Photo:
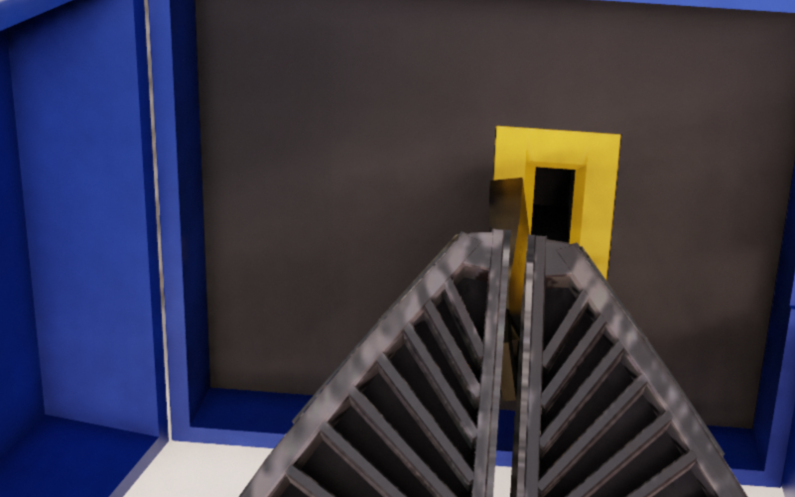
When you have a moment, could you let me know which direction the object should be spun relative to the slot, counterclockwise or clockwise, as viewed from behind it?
Clockwise
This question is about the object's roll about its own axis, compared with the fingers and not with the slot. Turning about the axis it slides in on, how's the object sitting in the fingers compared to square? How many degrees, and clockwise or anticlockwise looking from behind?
10 degrees anticlockwise
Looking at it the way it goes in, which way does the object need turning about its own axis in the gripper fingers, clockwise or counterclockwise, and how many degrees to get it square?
10° clockwise
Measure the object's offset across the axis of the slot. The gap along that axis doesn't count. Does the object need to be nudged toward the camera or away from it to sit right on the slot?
Away from it
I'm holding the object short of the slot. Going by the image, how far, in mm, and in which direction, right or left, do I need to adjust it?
5.7 mm, right
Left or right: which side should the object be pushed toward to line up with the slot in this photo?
right
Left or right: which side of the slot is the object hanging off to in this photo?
left
